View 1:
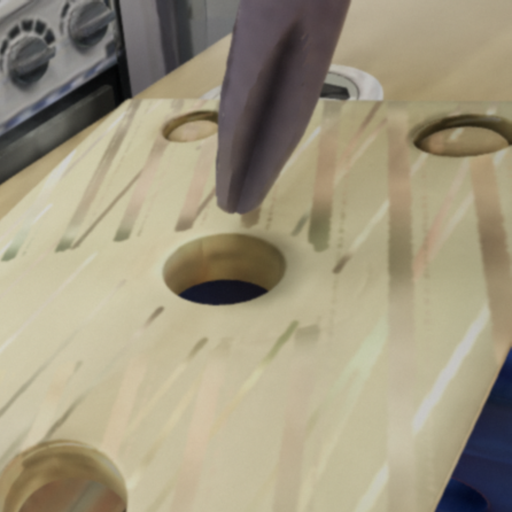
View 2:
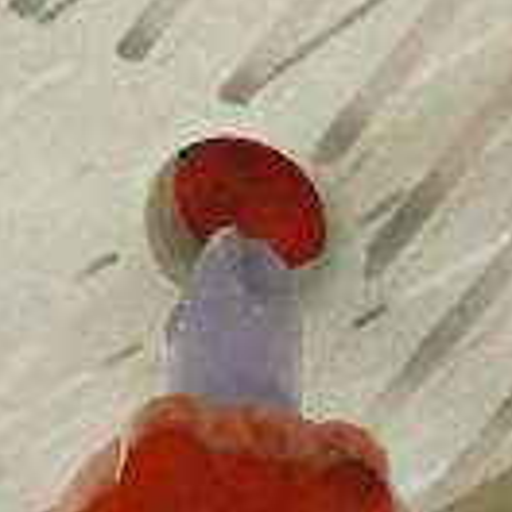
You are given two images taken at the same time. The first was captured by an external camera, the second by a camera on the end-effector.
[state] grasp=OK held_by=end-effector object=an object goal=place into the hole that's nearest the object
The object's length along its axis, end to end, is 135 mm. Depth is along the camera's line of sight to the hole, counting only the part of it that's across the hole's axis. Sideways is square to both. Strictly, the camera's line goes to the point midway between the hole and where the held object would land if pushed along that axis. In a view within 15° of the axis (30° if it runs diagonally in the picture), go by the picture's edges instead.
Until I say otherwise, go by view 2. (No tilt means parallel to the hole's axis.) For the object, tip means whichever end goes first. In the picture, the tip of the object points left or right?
left
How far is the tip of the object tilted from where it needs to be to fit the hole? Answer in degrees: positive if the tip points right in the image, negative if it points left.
-13°
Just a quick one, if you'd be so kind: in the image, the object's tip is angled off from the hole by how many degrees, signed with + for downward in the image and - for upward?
-2°
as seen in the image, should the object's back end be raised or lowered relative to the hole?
it should be raised.
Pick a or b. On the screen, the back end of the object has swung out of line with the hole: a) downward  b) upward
a
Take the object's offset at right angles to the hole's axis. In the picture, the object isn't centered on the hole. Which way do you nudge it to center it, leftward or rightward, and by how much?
Leftward, 2.2 mm
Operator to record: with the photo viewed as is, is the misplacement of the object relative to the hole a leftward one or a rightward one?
Rightward
